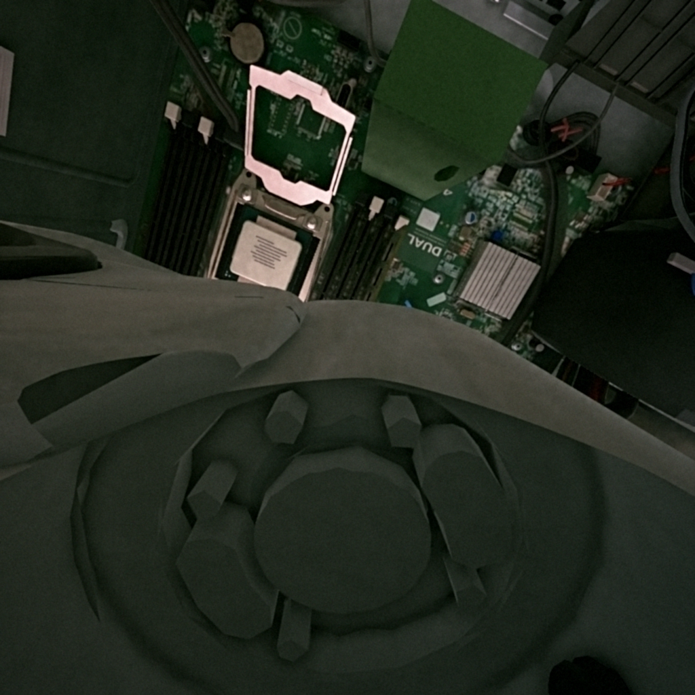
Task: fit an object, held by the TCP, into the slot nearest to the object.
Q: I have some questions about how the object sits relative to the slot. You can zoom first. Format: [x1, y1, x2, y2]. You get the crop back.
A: [290, 140, 510, 360]
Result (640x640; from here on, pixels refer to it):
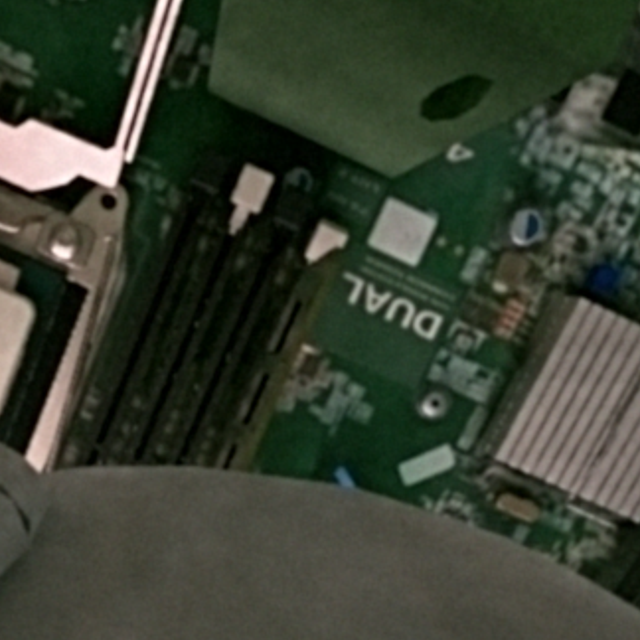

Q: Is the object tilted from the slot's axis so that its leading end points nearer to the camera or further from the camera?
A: Further

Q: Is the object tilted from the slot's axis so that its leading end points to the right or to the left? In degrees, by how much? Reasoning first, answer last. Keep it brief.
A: Leading end at (324, 256)
30 mm back along its center line: (250, 422)
If it were straight, that would be at (250, 421)
The difference has a component of 0.7 px to the right
At about 5.7 px/mm, that's 0.7 / 5.7 = 0.1 mm
Its back end leans asin(0.1 / 30) = 0° that way
So: 0°

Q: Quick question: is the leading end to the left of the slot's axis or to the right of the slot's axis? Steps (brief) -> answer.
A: Leading end at (324, 256), slot at (452, 100)
Gap along the axis ≈ 28.3 mm
Pushed straight in, it lands at (401, 85)
Its miss has a component of 52.4 px to the left
Scale that way ≈ 6.3 px/mm
Offset = 52.4 / 6.3 = 8.3 mm
So: Left

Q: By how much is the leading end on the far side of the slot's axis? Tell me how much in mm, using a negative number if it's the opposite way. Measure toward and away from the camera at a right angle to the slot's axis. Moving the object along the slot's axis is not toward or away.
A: 4.1
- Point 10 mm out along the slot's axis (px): (422, 163)
